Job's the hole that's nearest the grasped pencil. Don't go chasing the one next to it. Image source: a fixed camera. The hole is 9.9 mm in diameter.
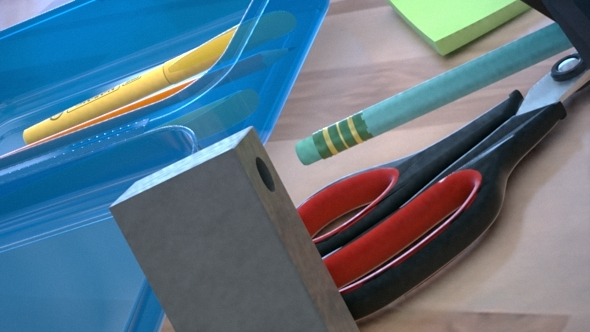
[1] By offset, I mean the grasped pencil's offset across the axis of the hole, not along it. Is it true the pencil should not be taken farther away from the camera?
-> Yes

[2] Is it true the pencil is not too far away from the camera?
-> No

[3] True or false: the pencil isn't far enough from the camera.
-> False

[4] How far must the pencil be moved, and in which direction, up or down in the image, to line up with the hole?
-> 0.7 mm down

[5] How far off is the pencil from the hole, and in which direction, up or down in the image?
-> 0.7 mm up
